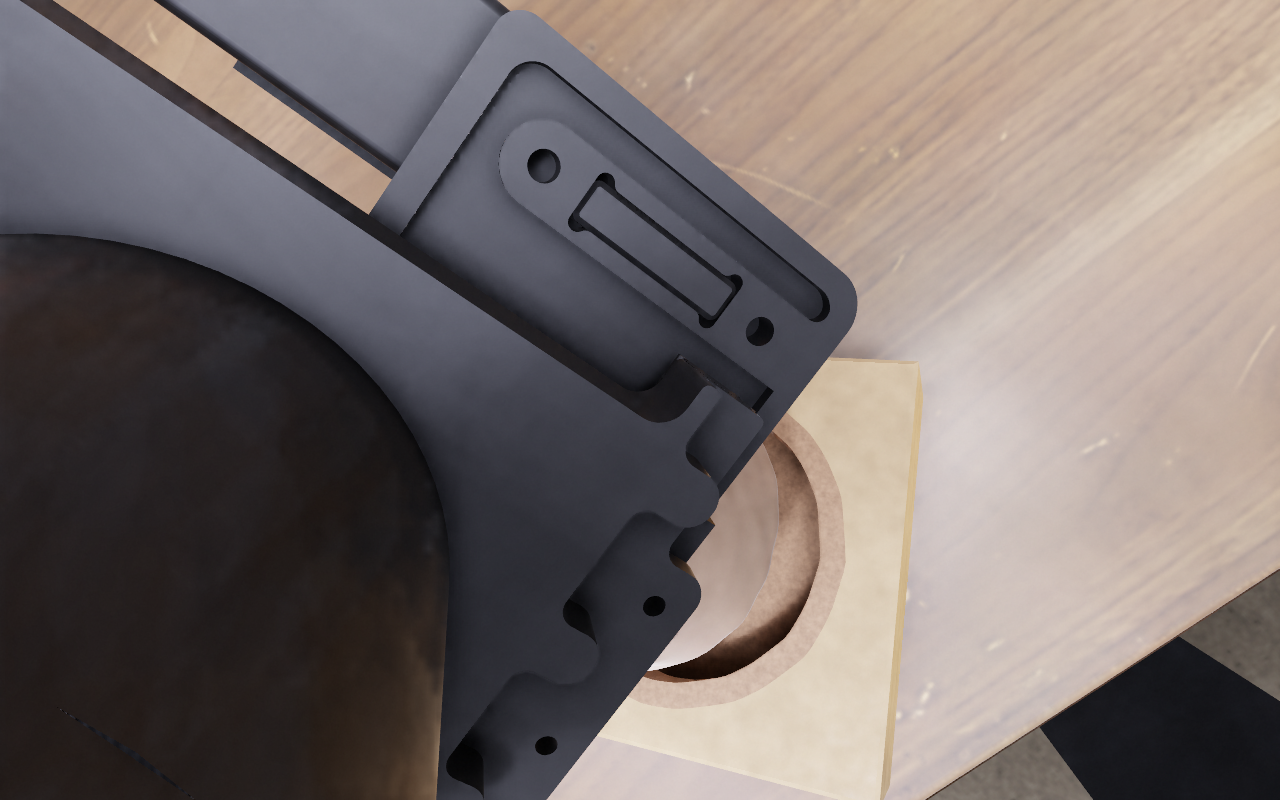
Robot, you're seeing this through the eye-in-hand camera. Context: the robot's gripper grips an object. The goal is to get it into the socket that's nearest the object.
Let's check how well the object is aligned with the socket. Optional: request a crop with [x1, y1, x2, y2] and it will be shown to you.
[400, 220, 910, 730]
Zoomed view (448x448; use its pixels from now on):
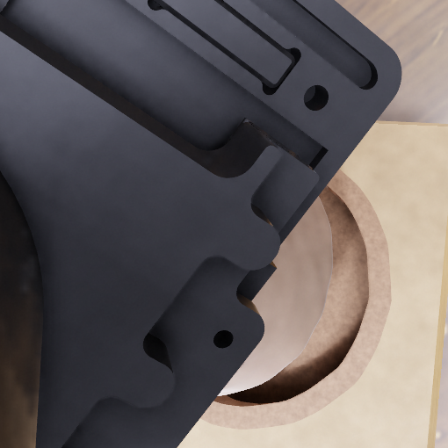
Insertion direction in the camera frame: [0.36, 0.28, 0.89]
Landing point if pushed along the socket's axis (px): (234, 270)
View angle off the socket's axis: 20°
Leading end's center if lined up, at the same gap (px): (231, 271)

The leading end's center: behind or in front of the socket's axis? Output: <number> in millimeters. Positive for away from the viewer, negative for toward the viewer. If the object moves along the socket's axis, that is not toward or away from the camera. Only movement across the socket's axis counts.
4

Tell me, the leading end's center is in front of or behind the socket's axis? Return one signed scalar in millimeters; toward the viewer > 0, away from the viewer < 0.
-4

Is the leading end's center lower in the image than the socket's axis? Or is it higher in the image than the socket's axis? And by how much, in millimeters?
0 mm

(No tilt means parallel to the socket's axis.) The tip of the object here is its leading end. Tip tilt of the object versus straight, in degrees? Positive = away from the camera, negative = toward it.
-12°
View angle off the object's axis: 34°
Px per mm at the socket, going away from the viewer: 3.2
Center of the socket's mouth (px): (245, 276)
